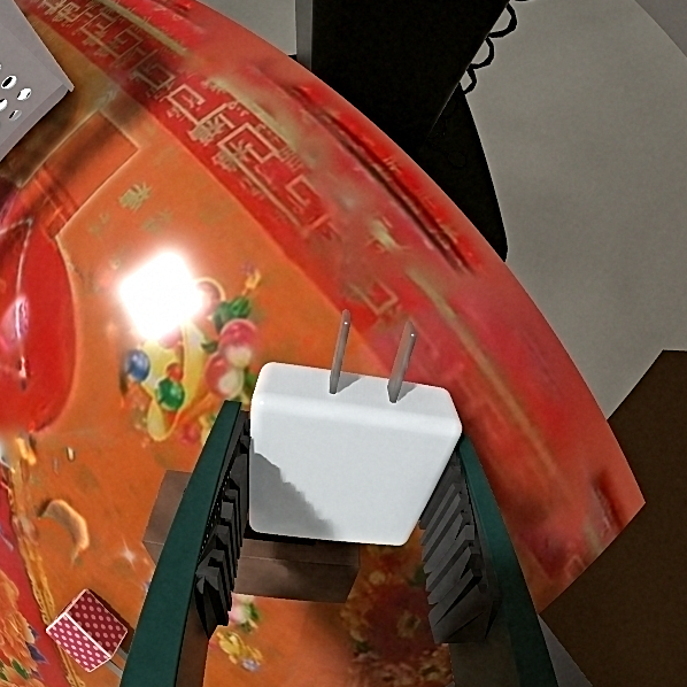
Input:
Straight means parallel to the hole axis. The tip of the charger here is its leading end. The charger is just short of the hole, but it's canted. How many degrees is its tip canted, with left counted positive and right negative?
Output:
+2°
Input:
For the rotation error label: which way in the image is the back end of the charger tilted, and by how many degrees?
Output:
Right, 2°
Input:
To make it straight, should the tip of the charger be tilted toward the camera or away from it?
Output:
The tip should be tilted 5° away from the camera.
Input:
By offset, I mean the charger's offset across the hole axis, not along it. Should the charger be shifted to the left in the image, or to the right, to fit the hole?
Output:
It should be shifted to the left.
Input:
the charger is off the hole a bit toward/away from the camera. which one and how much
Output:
toward, 5.9 mm
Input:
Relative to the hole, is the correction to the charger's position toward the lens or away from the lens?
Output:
Away from the lens
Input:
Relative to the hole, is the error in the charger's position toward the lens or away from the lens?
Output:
Toward the lens
